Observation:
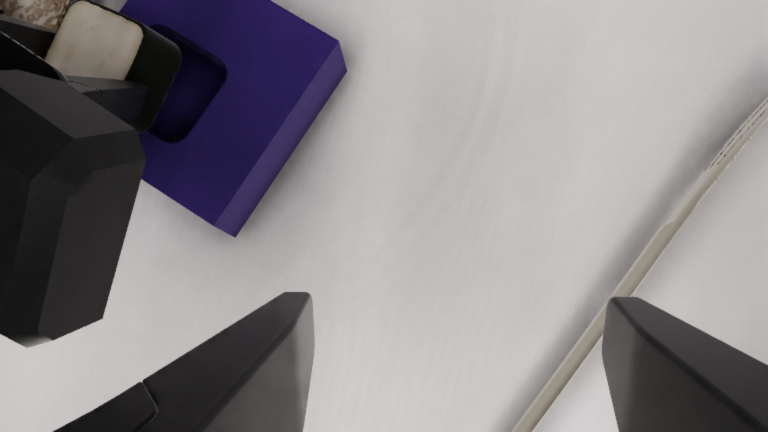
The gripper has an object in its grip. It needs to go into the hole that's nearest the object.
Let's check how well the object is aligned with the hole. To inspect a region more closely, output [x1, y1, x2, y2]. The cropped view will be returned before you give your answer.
[0, 0, 340, 340]
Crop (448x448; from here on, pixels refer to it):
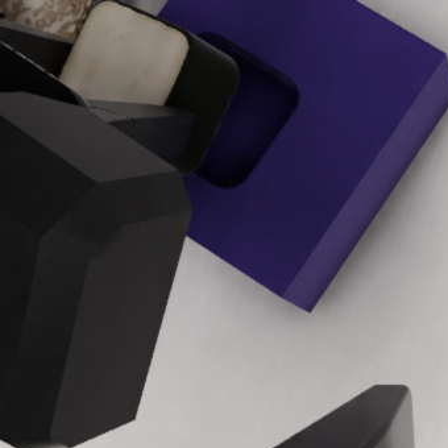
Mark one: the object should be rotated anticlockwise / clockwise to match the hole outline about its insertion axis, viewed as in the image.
clockwise
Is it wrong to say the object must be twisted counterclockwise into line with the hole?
Yes
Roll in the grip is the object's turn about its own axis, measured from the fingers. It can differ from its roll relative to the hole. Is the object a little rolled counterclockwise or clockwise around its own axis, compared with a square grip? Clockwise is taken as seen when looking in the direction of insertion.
Counterclockwise
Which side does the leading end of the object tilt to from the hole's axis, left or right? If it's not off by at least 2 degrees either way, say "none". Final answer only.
Right
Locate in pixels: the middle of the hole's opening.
(217, 108)
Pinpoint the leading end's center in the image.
(171, 101)
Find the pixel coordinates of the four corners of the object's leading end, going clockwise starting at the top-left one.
(151, 22), (249, 65), (193, 185), (97, 136)
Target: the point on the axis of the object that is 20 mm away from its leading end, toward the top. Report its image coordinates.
(127, 80)
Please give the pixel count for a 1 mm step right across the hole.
3.1
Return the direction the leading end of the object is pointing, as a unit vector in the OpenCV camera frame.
[0.31, 0.13, 0.94]
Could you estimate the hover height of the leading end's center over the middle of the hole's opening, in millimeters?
9.1 mm
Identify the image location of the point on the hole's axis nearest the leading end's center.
(206, 98)
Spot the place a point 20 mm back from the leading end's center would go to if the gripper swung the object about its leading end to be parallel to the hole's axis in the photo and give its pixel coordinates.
(143, 76)
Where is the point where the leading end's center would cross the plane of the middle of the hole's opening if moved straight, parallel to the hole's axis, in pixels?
(183, 112)
